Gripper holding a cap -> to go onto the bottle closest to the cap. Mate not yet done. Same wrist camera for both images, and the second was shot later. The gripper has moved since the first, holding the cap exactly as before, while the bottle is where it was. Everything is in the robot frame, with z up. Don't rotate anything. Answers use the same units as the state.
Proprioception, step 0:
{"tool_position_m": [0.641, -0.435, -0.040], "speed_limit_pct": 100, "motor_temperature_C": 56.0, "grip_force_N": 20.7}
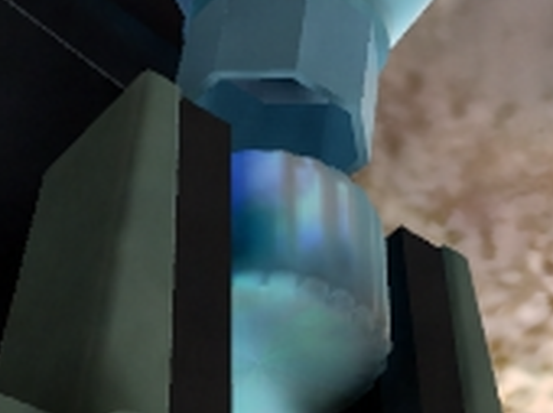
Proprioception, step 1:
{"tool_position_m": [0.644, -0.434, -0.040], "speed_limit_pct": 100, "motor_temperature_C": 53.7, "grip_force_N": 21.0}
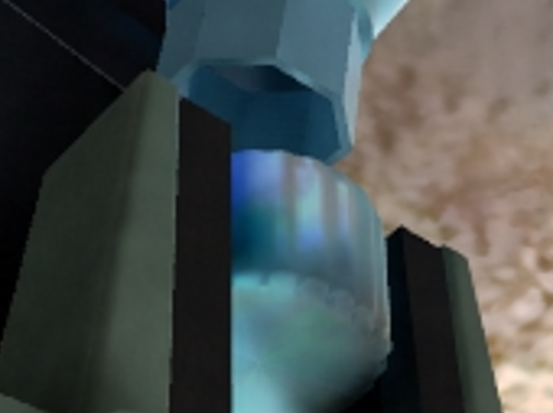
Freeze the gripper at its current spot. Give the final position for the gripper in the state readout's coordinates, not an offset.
[0.644, -0.434, -0.040]
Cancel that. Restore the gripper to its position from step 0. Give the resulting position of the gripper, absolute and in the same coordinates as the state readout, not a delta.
[0.641, -0.435, -0.040]
